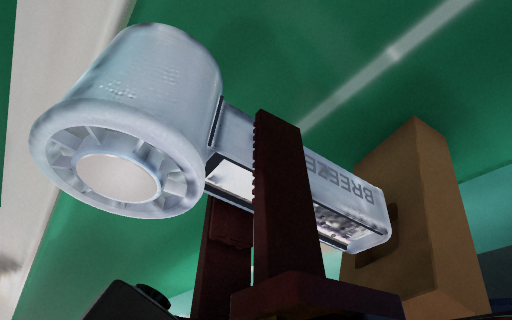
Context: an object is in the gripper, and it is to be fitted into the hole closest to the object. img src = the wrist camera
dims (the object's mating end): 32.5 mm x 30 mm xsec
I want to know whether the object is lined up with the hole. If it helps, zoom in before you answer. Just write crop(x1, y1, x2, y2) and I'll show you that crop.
crop(140, 10, 450, 320)
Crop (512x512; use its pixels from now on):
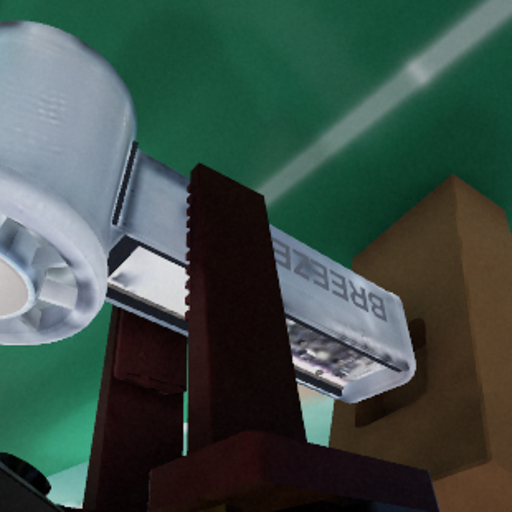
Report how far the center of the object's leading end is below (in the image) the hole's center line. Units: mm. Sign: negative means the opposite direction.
-3.1
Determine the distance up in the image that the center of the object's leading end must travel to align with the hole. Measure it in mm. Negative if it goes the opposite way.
-3.1
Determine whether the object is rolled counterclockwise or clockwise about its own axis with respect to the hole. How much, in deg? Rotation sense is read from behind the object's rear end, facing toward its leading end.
Clockwise, 1°
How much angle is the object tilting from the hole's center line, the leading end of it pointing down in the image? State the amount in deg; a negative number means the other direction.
-5
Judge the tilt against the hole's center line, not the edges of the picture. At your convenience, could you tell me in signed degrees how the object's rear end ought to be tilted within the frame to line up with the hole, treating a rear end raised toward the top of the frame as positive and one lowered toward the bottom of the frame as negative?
+5°
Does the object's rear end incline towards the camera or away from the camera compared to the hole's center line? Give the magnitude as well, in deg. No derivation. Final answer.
Towards, 18°
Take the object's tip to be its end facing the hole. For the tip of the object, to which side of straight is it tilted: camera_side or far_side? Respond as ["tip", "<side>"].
["tip", "far_side"]
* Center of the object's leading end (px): [371, 348]
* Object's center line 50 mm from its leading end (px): [256, 291]
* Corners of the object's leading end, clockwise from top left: [333, 325], [400, 289], [420, 378], [343, 408]
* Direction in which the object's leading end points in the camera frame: [0.83, 0.42, 0.37]
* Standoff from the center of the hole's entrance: 9.1 mm
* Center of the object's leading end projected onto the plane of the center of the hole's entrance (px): [393, 363]
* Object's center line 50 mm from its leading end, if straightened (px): [249, 268]
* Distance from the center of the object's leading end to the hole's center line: 3.2 mm
